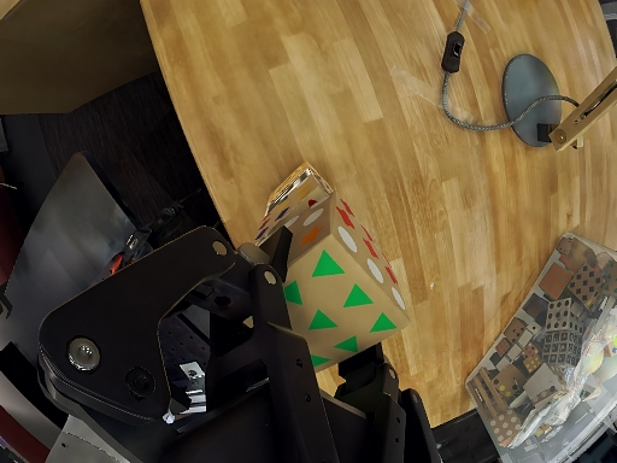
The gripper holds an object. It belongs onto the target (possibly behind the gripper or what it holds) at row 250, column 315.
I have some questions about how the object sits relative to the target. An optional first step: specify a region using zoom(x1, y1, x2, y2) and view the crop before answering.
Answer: zoom(180, 150, 420, 390)
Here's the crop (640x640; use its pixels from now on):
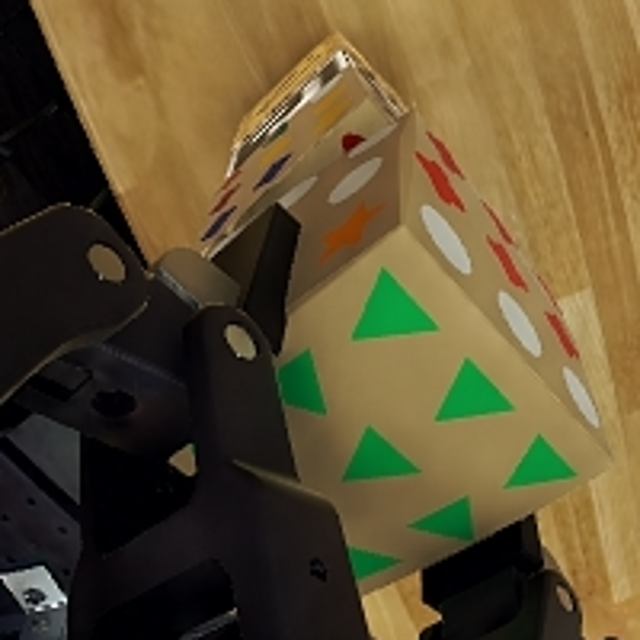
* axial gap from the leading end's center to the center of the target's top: 7.6 mm
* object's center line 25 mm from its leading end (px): (382, 344)
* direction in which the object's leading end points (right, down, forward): [0.06, -0.43, 0.90]

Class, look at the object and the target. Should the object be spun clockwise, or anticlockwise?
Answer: anticlockwise
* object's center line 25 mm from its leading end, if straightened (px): (397, 330)
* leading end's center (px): (383, 277)
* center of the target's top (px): (361, 269)

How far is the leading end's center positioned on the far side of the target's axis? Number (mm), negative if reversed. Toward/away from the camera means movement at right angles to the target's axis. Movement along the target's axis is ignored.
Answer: -0.2

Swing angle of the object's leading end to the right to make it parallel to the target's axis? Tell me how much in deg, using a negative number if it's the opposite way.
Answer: -8
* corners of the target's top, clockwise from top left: (185, 268), (368, 93), (530, 268), (354, 416)

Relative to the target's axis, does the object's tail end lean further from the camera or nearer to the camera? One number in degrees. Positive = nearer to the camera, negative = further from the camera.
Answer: -5

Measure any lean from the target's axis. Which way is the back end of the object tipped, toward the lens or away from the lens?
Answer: Away from the lens
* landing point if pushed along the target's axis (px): (379, 264)
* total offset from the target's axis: 4.3 mm
